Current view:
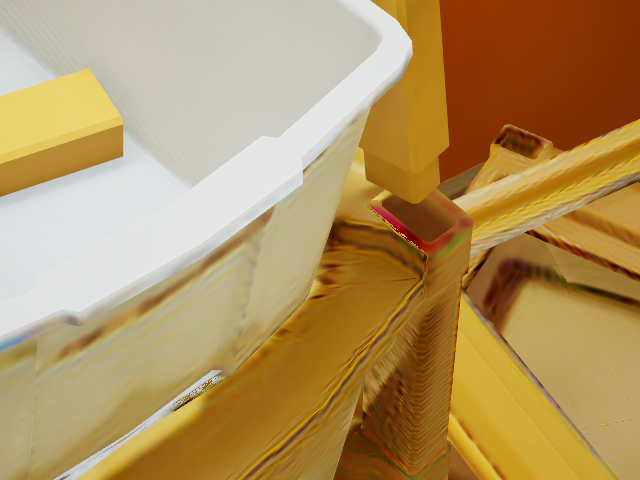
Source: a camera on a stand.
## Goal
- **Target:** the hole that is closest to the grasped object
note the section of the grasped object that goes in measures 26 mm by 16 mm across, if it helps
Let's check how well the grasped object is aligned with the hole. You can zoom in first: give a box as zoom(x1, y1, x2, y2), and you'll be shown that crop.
zoom(260, 60, 510, 310)
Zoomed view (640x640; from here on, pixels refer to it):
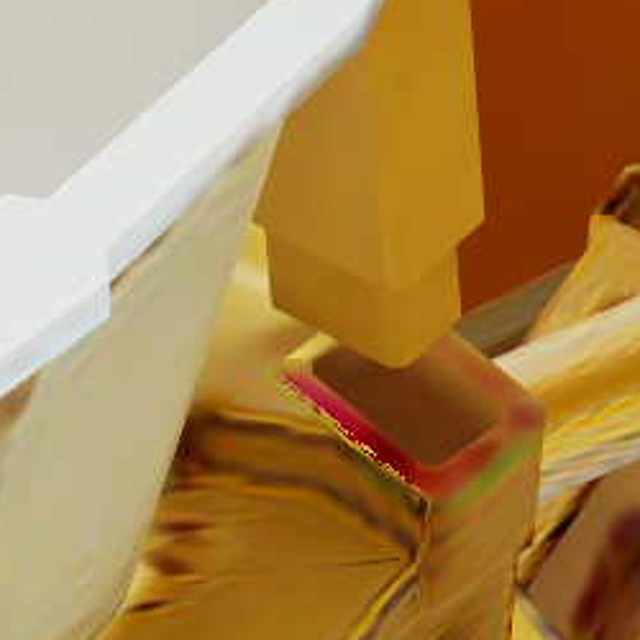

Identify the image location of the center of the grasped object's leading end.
(365, 306)

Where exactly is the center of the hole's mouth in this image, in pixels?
(408, 390)

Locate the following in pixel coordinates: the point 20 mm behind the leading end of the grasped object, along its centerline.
(356, 206)

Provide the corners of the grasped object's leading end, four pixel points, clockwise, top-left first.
(263, 302), (331, 242), (468, 310), (400, 372)

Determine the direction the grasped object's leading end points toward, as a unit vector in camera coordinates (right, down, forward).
[0.09, 0.71, 0.70]

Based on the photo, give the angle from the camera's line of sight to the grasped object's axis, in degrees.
46.8

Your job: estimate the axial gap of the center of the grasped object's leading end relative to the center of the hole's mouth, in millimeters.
4.9

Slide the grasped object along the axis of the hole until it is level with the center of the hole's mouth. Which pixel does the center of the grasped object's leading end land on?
(364, 328)

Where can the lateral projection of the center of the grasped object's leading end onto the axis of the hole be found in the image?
(409, 368)

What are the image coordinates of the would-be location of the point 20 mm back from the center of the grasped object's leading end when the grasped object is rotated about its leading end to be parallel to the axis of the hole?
(370, 215)

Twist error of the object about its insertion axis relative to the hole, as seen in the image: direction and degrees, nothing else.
counterclockwise 7.7°

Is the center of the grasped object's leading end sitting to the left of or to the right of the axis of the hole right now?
left

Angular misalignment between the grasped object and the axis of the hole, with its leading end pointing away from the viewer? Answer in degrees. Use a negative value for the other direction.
-5.0

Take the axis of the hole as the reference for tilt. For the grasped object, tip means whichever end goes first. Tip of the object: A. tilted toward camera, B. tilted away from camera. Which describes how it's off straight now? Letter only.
A

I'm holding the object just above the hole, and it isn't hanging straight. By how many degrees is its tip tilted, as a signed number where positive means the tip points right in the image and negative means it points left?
6.2°

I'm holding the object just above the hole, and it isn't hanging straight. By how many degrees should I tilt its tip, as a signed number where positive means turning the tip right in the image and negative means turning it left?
-6.2°

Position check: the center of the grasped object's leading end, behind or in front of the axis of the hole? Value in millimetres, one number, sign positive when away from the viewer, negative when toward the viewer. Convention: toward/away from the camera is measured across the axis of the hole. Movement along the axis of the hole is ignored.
11.5

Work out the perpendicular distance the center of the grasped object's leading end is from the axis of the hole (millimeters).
13.5
